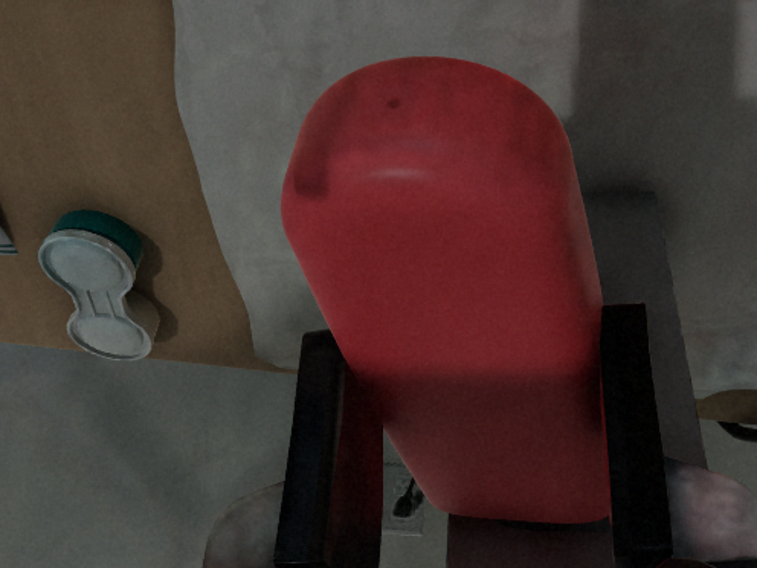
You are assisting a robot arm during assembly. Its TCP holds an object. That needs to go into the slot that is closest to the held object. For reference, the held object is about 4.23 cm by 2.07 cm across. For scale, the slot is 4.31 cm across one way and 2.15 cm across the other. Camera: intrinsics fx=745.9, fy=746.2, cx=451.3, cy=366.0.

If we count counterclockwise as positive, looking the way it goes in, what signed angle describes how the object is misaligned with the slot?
-7°
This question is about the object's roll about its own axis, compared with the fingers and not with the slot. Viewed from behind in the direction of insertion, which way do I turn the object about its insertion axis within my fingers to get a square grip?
Anticlockwise
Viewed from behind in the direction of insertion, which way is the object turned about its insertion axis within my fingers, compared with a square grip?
Clockwise
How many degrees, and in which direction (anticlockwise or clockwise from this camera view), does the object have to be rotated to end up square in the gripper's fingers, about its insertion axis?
7°, anticlockwise
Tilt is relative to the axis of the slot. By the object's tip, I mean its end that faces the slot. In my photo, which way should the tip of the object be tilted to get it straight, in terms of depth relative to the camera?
Toward the camera
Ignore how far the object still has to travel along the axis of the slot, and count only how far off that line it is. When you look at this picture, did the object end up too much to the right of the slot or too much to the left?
left
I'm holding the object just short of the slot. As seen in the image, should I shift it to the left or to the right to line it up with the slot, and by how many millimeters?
To the right, 14 mm
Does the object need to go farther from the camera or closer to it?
Farther from the camera, by 3 mm.
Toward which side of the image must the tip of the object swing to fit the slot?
Left
